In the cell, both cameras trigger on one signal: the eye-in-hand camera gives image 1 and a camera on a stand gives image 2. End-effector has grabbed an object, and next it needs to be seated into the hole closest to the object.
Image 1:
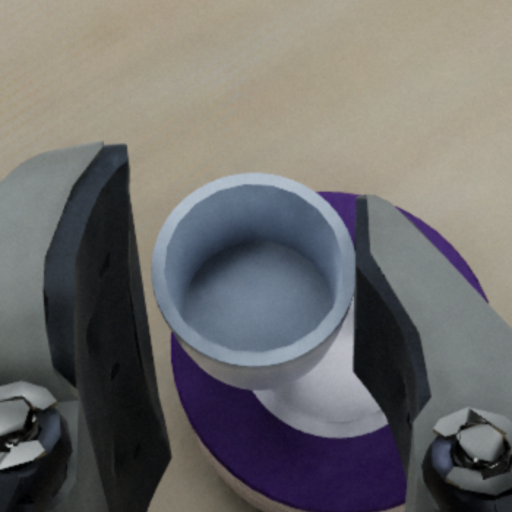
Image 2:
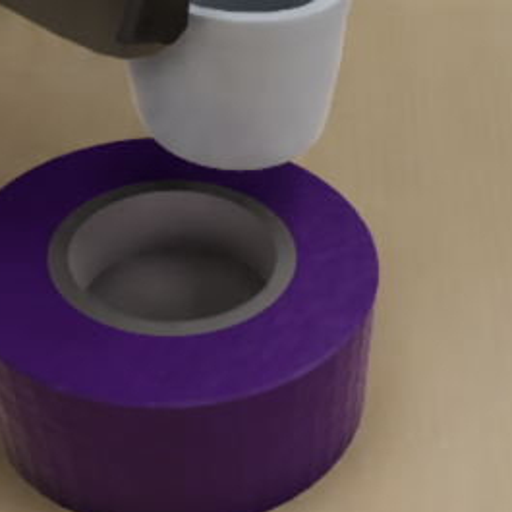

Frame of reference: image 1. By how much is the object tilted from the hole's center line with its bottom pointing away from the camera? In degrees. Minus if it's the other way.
-1
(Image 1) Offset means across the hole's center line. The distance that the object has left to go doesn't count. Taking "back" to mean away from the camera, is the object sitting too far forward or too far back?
too far forward
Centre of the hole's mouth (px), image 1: (332, 338)
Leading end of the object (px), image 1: (257, 315)
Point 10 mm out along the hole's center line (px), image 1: (335, 322)
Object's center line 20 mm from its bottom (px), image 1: (253, 271)
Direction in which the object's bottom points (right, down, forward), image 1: [0.09, 0.50, 0.86]
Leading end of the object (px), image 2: (233, 120)
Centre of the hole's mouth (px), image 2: (175, 252)
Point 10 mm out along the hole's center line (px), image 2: (170, 194)
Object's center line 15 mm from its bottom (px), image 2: (233, 19)
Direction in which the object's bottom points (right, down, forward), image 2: [-0.17, 0.67, 0.73]
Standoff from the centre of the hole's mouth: 16 mm
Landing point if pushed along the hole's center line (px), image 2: (234, 209)
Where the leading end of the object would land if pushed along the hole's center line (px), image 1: (259, 341)
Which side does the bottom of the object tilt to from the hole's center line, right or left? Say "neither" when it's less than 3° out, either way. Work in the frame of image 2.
neither
